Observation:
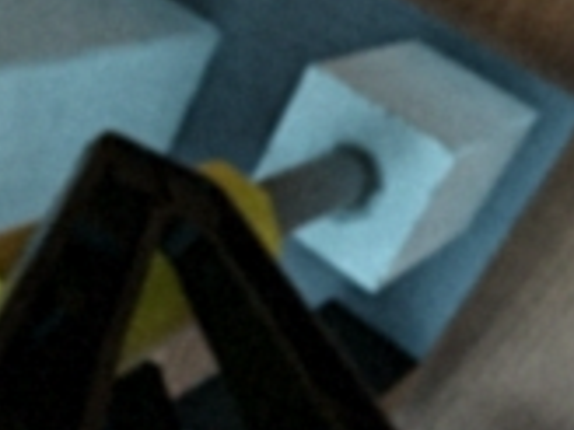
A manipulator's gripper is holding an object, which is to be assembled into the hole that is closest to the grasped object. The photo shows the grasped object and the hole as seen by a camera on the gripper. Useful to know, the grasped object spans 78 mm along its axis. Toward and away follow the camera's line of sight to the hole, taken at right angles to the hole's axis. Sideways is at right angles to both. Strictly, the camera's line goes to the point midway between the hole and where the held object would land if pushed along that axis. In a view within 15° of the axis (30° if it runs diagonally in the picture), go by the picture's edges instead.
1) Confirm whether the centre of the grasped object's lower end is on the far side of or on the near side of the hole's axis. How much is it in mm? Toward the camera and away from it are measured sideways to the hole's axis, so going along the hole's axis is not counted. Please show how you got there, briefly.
Leading end at [350, 172], hole at [341, 178]
Gap along the axis ≈ 0.2 mm
Pushed straight in, it lands at [350, 172]
Its miss has a component of 10.8 px to the near side
Scale that way ≈ 6.35 px/mm
Offset = 10.8 / 6.35 = 1.7 mm
Final answer: 1.7 mm to the near side
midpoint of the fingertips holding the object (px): [97, 231]
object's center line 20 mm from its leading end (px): [283, 202]
